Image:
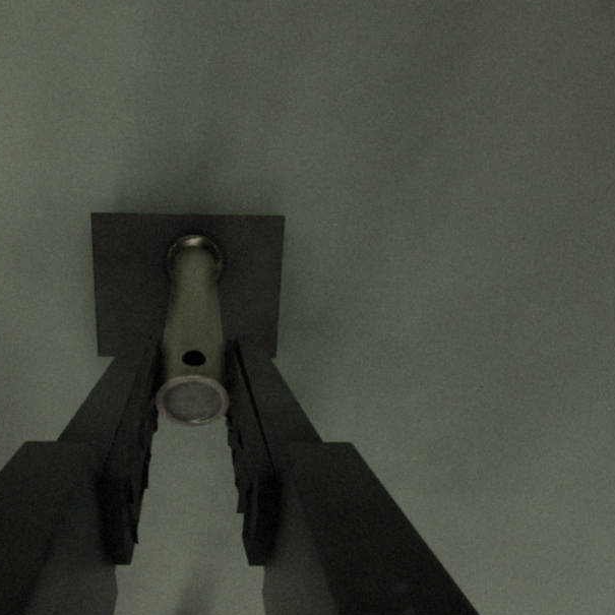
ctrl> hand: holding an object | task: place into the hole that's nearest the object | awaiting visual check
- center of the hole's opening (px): (195, 262)
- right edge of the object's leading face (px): (222, 261)
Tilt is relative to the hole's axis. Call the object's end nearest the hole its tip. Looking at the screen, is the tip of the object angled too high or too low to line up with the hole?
Too high
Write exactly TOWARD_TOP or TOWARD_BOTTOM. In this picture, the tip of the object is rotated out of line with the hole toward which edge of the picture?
TOWARD_TOP
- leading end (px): (194, 261)
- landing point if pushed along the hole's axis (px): (194, 262)
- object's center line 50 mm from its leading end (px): (193, 355)
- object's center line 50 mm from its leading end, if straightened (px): (193, 253)
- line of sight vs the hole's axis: 1°
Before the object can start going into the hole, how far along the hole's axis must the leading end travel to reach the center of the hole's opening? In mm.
Hard to tell when looking along the axis: roughly 3 to 16 mm. A look from the side would help.
